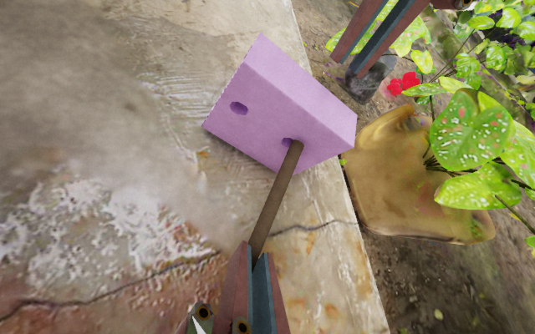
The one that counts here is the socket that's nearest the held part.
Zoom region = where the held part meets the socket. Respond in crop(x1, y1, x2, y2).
crop(240, 110, 340, 210)
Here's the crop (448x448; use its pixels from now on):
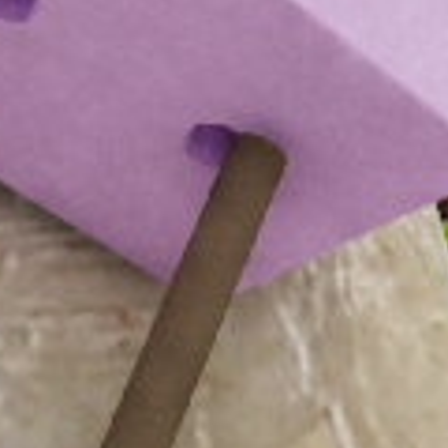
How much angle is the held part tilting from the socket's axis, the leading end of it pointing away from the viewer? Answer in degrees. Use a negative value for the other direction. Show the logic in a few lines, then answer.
Leading end at (260, 149)
50 mm back along its center line: (171, 361)
If it were straight, that would be at (203, 358)
The difference has a component of 16.0 px away from the viewer
At about 2.39 px/mm, that's 16.0 / 2.39 = 6.7 mm
Its tail end leans asin(6.7 / 50) = 8° that way, so its leading end points toward the viewer
Answer: -8
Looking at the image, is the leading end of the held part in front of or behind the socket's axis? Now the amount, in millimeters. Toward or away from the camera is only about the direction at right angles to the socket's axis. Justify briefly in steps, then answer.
Leading end at (260, 149), socket at (222, 149)
Gap along the axis ≈ 1.3 mm
Pushed straight in, it lands at (261, 144)
Its miss has a component of 15.2 px toward the viewer
Scale that way ≈ 2.99 px/mm
Offset = 15.2 / 2.99 = 5.1 mm
Answer: in front, 5.1 mm
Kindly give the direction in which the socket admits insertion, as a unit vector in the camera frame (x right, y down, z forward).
[0.28, -0.81, 0.51]
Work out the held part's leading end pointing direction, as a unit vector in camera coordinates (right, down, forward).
[0.39, -0.84, 0.38]
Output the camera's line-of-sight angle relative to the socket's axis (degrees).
52°
